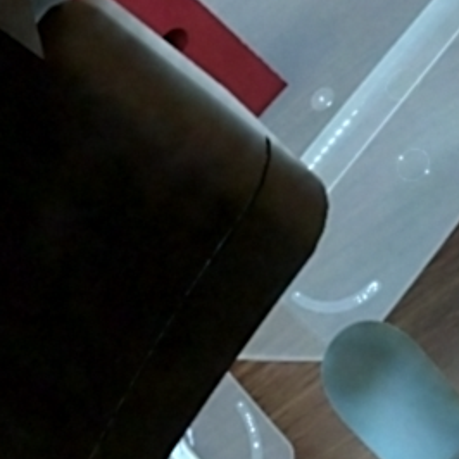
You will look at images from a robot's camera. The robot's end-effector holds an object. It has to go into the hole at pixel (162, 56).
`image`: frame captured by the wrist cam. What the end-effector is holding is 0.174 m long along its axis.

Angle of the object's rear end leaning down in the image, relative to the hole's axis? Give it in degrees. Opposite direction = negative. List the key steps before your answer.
Leading end at (337, 334)
20 mm back along its center line: (400, 405)
If it were straight, that would be at (398, 404)
The difference has a component of 2.8 px down in the image
At about 1.39 px/mm, that's 2.8 / 1.39 = 2.0 mm
Its rear end leans asin(2.0 / 20) = 6° that way, so its leading end points up in the image
Final answer: 6
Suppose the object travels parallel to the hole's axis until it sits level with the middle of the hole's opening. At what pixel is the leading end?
(125, 64)
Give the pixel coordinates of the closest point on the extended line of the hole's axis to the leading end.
(390, 307)
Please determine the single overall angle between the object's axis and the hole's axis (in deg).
6
